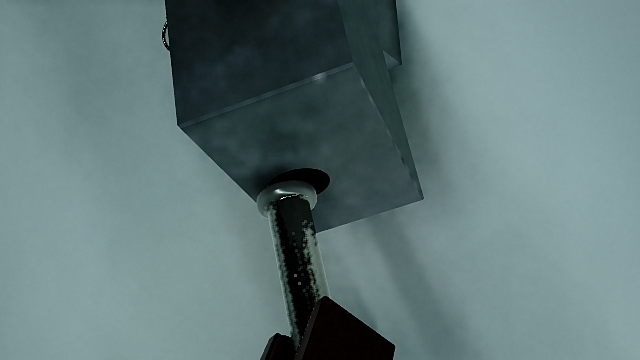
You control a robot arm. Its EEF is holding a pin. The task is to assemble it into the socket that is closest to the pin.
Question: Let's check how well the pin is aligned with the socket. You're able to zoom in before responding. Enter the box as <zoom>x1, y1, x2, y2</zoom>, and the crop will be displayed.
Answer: <zoom>200, 150, 410, 360</zoom>
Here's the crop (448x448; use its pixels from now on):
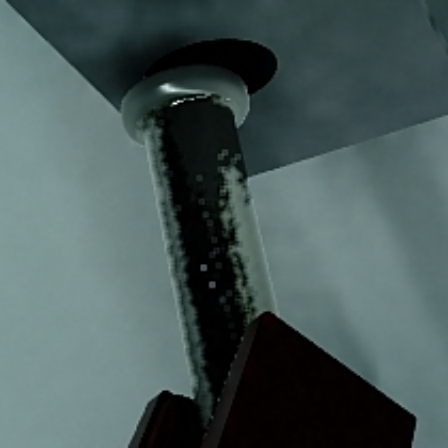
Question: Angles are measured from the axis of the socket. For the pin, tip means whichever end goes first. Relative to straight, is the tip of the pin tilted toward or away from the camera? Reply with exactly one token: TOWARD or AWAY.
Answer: AWAY
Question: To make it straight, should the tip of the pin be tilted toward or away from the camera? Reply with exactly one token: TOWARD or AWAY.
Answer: TOWARD
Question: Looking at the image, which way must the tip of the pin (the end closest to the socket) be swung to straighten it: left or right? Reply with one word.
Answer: right
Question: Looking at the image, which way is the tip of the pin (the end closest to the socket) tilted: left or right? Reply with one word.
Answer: left
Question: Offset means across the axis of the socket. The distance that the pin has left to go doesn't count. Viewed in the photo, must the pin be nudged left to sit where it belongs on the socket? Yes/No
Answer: No
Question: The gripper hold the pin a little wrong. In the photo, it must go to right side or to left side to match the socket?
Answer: Right side
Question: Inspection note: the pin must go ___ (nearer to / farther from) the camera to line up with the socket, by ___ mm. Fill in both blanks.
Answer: Farther from, 1.0 mm
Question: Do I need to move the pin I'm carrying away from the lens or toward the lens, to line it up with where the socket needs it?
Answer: I need to move it away from the lens.
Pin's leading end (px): (182, 97)
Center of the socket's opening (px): (210, 75)
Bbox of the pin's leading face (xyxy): [119, 60, 245, 131]
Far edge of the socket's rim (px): (215, 106)
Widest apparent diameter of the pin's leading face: 128 px
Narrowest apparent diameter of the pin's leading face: 67 px
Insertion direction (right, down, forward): [-0.18, -0.86, 0.49]
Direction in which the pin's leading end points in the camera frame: [-0.20, -0.82, 0.53]
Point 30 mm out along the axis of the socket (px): (250, 286)
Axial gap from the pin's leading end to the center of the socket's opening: 3.0 mm
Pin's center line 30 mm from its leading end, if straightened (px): (221, 312)
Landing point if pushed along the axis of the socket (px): (179, 77)
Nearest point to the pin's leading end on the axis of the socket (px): (214, 95)
